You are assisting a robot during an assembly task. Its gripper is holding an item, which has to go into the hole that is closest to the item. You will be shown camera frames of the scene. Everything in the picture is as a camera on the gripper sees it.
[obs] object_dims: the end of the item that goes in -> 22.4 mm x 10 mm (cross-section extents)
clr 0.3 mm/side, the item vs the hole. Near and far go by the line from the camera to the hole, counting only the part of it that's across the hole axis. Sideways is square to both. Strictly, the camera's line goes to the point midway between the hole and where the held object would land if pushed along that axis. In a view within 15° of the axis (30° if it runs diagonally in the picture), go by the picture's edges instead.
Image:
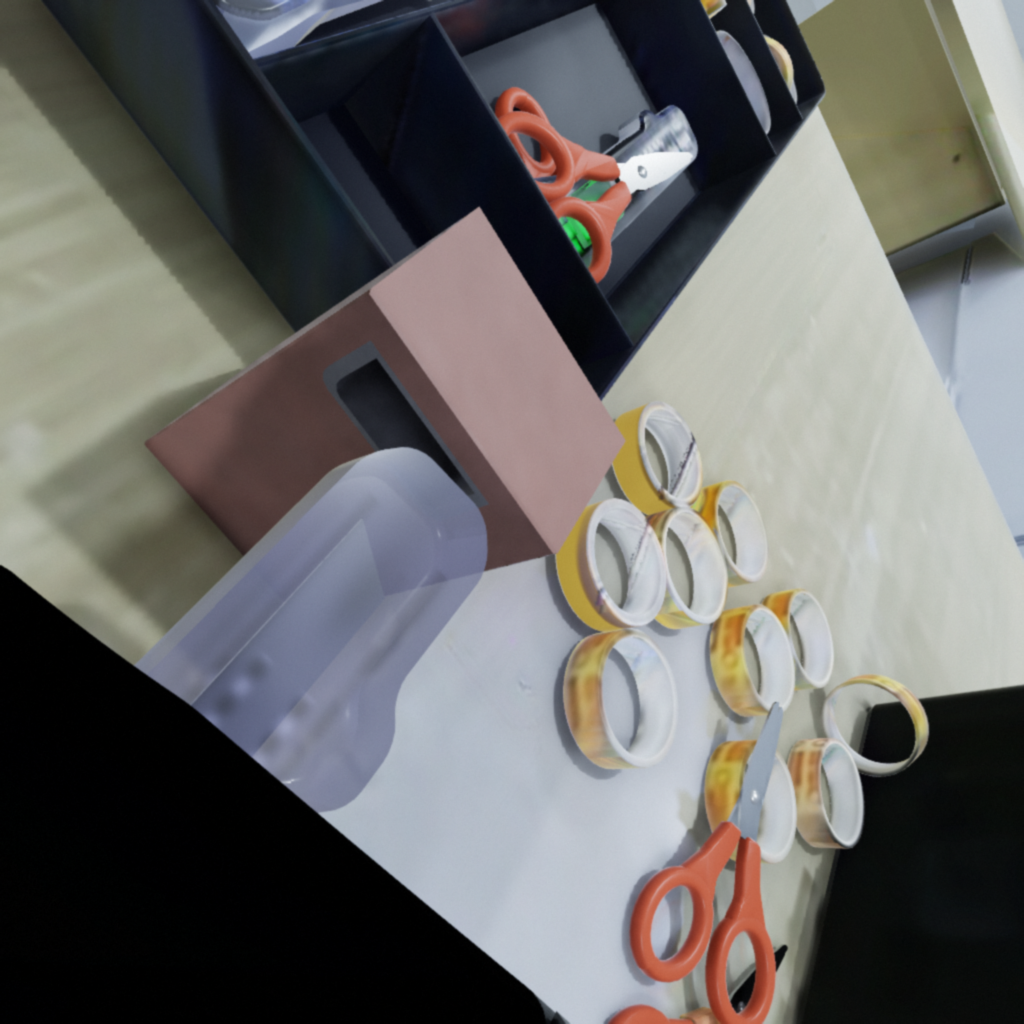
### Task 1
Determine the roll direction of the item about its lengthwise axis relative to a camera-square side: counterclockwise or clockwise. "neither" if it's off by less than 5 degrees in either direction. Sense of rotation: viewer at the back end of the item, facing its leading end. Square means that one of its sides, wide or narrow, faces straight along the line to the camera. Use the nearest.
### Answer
clockwise

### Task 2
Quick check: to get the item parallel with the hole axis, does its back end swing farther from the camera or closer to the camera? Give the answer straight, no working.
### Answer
closer

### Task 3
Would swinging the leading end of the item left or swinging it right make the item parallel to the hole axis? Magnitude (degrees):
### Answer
0 degrees
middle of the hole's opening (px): (402, 439)
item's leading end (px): (438, 489)
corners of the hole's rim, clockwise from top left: (330, 384), (376, 358), (474, 493), (426, 510)
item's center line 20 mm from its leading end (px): (341, 600)
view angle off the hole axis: 48 degrees
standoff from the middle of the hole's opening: 7 mm
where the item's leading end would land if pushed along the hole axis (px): (461, 461)
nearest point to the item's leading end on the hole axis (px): (377, 465)
